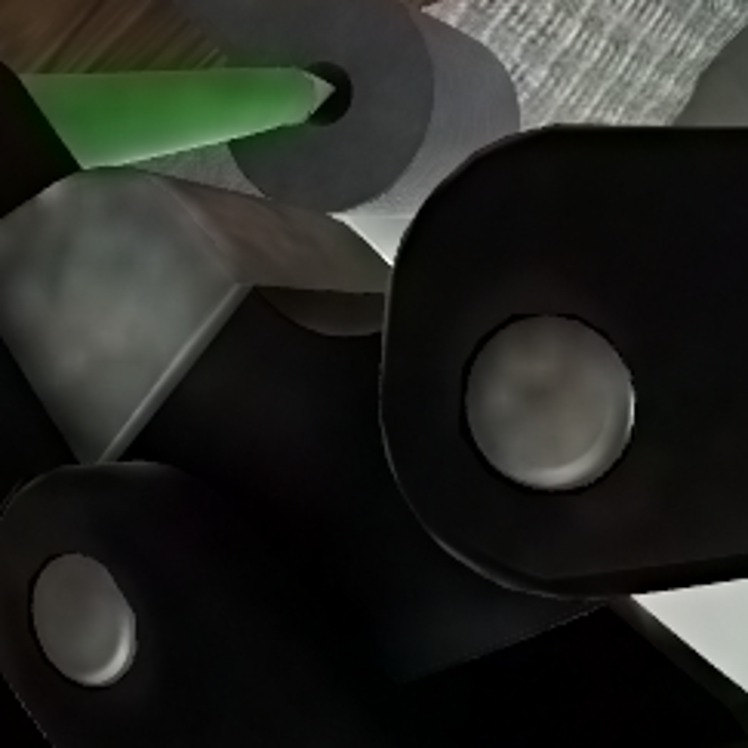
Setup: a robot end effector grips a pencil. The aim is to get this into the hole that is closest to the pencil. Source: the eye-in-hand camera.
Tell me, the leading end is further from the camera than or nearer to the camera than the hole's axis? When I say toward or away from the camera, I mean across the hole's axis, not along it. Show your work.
Leading end at (330, 88), hole at (322, 93)
Gap along the axis ≈ 2.6 mm
Pushed straight in, it lands at (337, 90)
Its miss has a component of 13.2 px nearer to the camera
Scale that way ≈ 5.19 px/mm
Offset = 13.2 / 5.19 = 2.5 mm
Answer: nearer
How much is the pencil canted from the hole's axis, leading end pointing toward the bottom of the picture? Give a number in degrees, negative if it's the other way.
-6
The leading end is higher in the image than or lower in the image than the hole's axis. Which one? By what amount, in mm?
1.2 mm higher
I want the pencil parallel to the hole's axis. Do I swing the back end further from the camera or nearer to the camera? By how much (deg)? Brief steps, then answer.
If it were straight, the pencil would be seen about 26° from end-on
It's seen about 15° from end-on
Its back end leans 26 - 15 = 11° nearer to the camera, so its leading end points further from the camera
Answer: 11° further
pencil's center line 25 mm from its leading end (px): (288, 95)
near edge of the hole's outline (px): (351, 101)
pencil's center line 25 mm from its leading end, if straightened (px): (261, 68)
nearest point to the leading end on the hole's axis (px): (316, 91)
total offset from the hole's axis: 2.8 mm
